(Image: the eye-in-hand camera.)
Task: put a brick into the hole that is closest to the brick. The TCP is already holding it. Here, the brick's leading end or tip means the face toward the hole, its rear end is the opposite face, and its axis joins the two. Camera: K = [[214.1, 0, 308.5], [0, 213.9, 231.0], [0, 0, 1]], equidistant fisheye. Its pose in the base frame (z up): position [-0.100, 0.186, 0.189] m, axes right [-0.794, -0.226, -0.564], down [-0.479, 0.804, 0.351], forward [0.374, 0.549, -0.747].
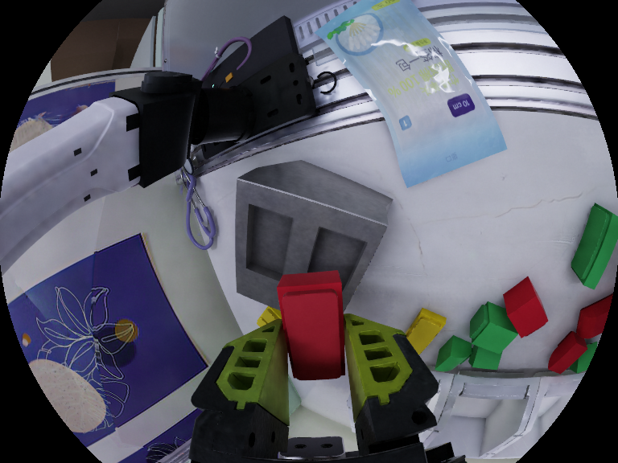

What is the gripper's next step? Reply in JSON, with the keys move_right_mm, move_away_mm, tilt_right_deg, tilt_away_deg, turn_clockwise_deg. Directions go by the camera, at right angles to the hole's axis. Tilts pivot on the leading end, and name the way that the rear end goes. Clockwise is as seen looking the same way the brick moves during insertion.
{"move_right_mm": -0.2, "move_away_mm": 0.0, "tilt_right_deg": -8, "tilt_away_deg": 25, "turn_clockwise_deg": 21}
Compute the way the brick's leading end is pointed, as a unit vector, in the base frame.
[0.40, 0.43, -0.81]
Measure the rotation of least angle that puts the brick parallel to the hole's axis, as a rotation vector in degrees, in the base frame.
[-24, 6, -9]
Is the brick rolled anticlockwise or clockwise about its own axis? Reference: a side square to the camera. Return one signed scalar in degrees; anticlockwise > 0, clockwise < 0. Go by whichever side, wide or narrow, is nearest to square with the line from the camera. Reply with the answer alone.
6
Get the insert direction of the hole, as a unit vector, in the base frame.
[0.34, 0.00, -0.94]
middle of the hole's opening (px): (330, 269)
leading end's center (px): (315, 320)
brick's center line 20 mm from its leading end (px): (314, 339)
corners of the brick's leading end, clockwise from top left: (282, 274), (338, 269), (342, 356), (296, 359)
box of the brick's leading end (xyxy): [282, 269, 342, 359]
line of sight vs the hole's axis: 41°
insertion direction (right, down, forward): [0.27, -0.49, 0.83]
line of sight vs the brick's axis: 32°
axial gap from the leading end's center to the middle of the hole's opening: 50.9 mm
